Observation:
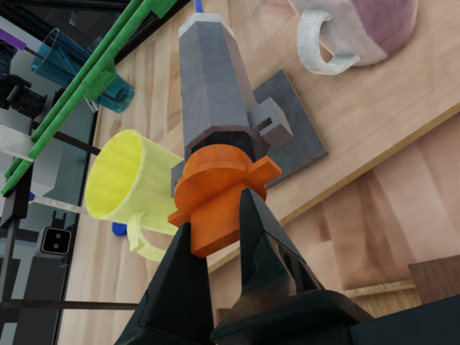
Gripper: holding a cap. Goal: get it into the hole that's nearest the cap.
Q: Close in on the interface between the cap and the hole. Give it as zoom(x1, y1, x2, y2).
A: zoom(80, 100, 290, 310)
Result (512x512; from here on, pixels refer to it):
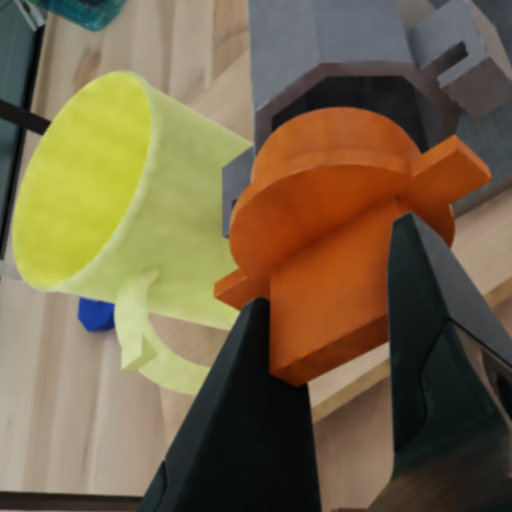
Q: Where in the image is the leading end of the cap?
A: (337, 166)
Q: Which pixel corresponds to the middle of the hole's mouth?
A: (357, 141)
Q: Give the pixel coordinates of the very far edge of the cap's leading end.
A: (347, 219)
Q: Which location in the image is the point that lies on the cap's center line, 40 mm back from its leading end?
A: (348, 318)
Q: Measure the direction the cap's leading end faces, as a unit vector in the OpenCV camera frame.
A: [-0.08, -0.72, 0.69]
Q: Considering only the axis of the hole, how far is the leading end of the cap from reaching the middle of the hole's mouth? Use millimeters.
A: 9.7 mm
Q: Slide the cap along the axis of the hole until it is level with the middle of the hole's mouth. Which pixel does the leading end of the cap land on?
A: (333, 136)
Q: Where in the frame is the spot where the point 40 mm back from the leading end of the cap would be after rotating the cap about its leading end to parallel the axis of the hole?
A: (360, 321)
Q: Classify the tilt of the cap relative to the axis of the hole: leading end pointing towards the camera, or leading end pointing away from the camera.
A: Away
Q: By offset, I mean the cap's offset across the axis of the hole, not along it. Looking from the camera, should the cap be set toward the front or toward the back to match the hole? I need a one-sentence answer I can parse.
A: It should be set toward the back.
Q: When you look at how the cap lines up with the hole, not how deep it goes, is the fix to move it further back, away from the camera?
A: Yes
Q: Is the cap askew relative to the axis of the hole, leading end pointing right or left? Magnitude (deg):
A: Right, 3 degrees
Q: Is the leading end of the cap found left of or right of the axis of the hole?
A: Left
